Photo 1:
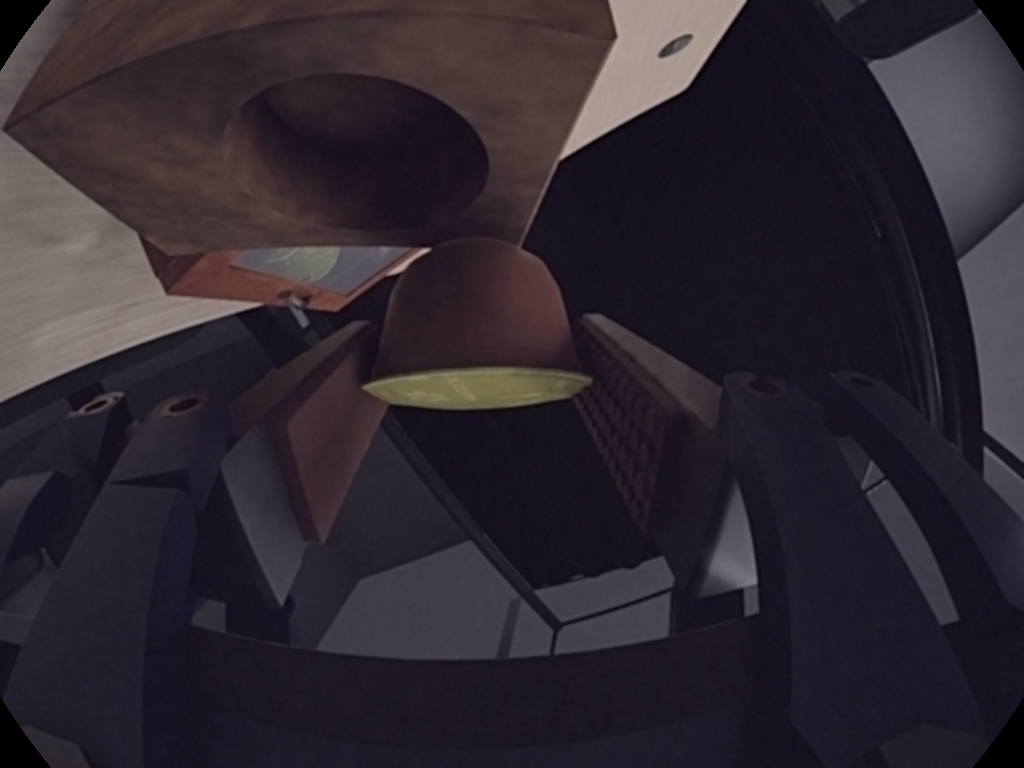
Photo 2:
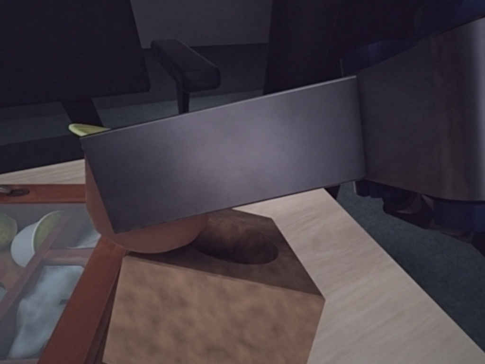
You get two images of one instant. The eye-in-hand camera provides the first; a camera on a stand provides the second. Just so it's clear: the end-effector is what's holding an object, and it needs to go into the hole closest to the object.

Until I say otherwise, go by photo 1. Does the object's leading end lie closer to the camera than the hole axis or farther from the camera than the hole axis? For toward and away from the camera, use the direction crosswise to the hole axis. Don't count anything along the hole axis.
farther
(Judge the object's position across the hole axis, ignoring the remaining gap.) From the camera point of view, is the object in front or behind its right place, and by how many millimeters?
Behind, 29.8 mm
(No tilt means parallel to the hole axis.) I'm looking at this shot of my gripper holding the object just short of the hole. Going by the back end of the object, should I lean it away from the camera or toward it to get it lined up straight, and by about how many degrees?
Away from the camera, 4°
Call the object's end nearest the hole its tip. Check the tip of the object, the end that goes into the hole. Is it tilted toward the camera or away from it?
Away from it
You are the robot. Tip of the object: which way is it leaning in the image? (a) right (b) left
b
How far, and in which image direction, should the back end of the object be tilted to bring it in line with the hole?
3° to the left
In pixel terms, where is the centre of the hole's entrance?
(352, 171)
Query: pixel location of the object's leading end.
(474, 255)
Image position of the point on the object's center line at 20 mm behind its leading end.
(476, 333)
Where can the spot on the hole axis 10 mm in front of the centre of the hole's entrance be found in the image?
(342, 219)
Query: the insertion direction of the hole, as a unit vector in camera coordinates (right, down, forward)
[0.02, -0.99, 0.10]
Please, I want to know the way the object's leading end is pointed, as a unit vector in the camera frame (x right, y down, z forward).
[-0.04, -0.99, 0.15]
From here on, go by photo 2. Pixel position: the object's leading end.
(145, 238)
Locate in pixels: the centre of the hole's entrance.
(230, 238)
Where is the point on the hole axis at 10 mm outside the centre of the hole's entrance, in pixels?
(234, 219)
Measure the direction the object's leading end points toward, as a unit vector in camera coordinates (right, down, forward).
[-0.30, 0.95, 0.14]
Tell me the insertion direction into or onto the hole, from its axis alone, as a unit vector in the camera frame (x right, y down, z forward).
[-0.24, 0.97, 0.09]
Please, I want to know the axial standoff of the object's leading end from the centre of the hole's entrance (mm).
2.0
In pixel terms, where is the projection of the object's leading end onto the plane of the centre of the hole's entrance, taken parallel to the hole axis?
(144, 244)
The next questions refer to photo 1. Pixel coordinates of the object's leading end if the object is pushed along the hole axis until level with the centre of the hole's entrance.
(475, 248)
